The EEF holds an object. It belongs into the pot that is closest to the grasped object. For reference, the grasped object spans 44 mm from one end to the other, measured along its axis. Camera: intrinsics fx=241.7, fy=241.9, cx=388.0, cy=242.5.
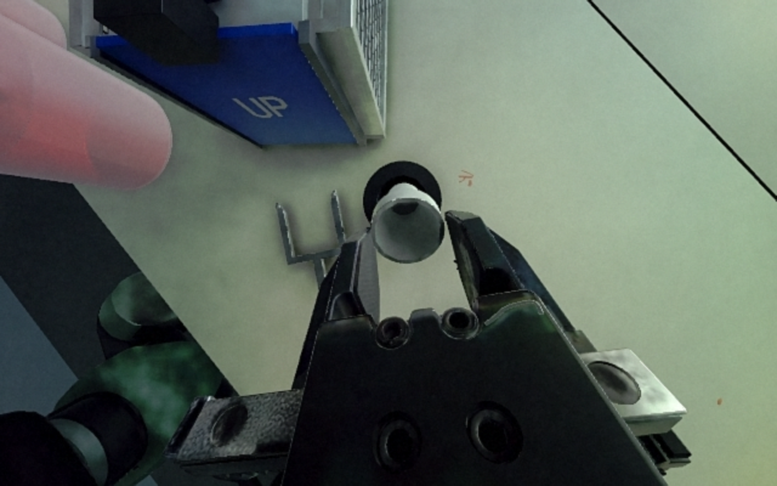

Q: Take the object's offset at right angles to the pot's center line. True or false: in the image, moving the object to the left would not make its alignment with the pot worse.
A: True
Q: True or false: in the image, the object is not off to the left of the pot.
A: True
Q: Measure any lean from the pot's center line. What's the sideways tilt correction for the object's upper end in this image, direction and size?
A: Left, 4°
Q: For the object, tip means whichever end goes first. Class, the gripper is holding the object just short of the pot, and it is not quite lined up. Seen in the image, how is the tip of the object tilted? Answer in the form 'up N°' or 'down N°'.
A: up 27°
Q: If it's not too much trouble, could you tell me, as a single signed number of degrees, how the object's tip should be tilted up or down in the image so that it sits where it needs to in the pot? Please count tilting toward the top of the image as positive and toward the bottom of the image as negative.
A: -27°
